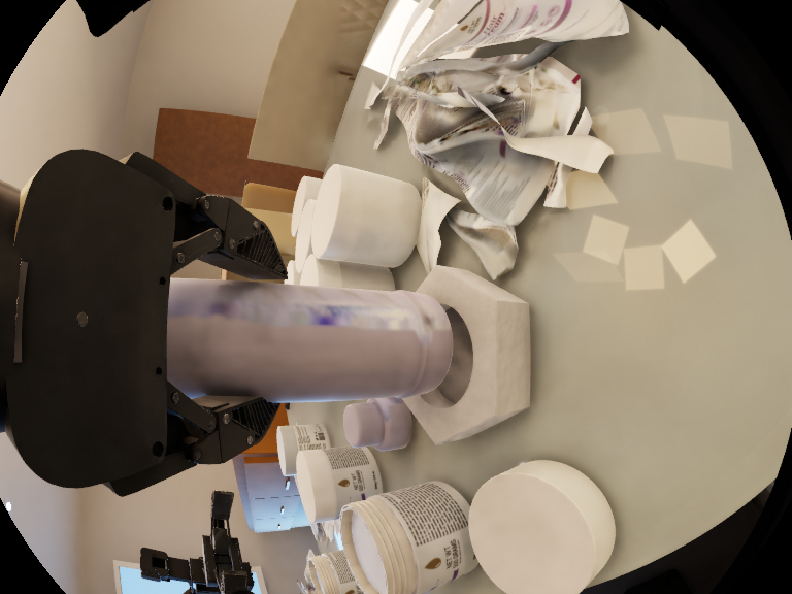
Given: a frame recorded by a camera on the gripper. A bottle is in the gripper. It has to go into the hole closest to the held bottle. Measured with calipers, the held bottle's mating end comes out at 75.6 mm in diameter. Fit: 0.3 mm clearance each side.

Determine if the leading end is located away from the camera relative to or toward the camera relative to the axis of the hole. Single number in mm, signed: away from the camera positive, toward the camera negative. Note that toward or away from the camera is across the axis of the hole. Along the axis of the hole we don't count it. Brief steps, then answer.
Leading end at (424, 343), hole at (436, 356)
Gap along the axis ≈ 3.3 mm
Pushed straight in, it lands at (428, 343)
Its miss has a component of 8.0 px away from the camera
Scale that way ≈ 0.8 px/mm
Offset = 8.0 / 0.8 = 10.0 mm
=> 10.0
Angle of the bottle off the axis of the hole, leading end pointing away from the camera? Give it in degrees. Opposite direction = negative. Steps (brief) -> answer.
If it were straight, the bottle would be seen about 55° from end-on
It's seen about 55° from end-on
Its tail end leans 55 - 55 = 0°
=> 0
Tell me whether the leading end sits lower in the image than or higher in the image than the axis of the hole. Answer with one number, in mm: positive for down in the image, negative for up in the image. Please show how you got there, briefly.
Leading end at (424, 343), hole at (436, 356)
Gap along the axis ≈ 3.3 mm
Pushed straight in, it lands at (428, 343)
Its miss has a component of 13.0 px up in the image
Scale that way ≈ 1.36 px/mm
Offset = 13.0 / 1.36 = 9.6 mm
=> -9.6
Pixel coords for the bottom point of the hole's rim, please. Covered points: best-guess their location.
(437, 408)
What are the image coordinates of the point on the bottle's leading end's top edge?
(423, 298)
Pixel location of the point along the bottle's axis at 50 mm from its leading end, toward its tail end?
(362, 344)
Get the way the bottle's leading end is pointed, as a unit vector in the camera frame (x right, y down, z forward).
[0.87, 0.07, 0.49]
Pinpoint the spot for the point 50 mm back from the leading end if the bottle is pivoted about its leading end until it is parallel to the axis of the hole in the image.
(362, 343)
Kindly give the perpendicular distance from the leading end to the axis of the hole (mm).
13.8 mm
